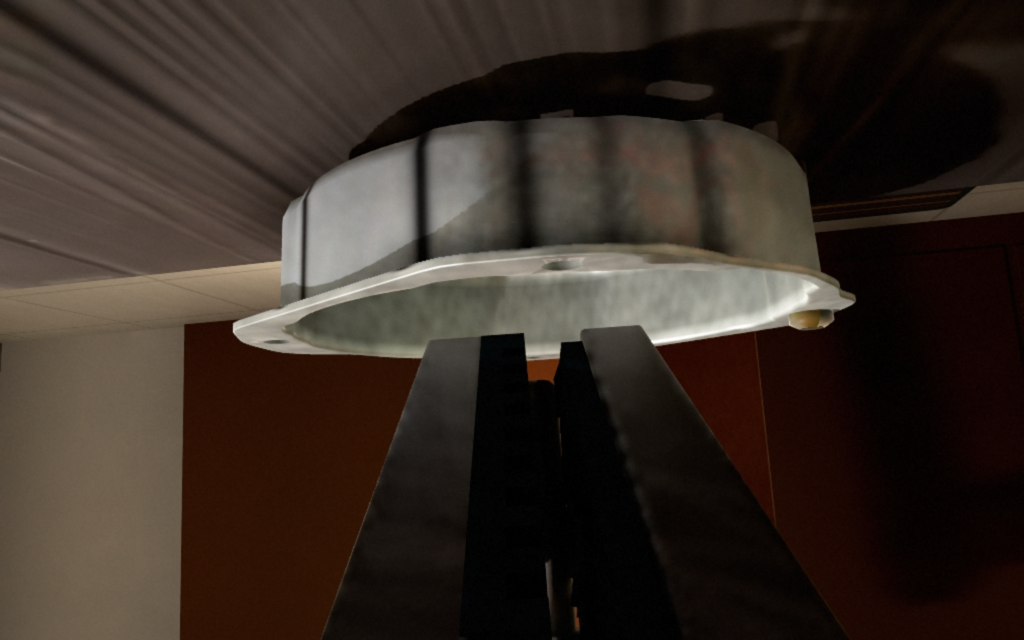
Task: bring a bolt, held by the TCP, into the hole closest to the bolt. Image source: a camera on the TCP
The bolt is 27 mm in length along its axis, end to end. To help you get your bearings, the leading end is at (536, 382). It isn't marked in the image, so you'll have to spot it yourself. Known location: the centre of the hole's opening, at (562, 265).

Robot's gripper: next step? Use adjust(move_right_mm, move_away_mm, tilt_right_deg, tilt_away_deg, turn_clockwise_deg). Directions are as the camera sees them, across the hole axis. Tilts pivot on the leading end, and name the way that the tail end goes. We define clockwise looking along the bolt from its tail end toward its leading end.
adjust(3.7, 3.5, -1, 5, 0)
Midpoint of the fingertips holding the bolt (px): (542, 447)
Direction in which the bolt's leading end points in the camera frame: [-0.07, -0.97, 0.25]
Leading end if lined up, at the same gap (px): (570, 382)
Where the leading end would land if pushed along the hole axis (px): (529, 260)
